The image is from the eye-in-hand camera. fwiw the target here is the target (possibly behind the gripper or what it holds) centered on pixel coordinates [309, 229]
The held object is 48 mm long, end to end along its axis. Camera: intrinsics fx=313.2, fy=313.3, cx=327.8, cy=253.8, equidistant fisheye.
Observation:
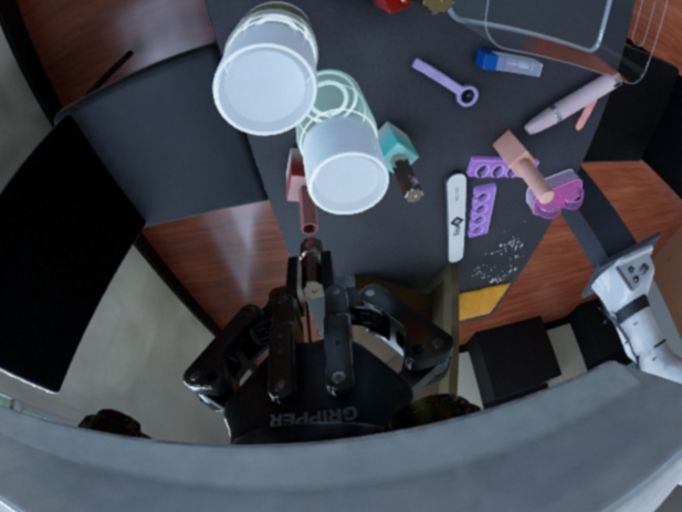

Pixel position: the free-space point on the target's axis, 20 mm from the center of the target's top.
(311, 250)
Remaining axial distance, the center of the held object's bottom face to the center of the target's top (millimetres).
9.9 mm
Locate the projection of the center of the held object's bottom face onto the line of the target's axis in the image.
(310, 239)
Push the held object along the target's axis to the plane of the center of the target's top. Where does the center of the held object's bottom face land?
(310, 236)
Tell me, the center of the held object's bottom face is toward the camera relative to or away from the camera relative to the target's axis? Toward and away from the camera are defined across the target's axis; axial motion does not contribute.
Away
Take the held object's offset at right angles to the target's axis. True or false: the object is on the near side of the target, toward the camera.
False
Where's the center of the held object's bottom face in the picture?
(311, 246)
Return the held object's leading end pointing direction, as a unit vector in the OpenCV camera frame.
[-0.08, -0.61, 0.79]
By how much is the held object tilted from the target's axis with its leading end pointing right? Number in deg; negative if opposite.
+1.0
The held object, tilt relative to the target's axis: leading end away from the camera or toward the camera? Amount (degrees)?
Away, 15.1 deg
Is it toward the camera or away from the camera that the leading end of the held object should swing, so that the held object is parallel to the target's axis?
Toward
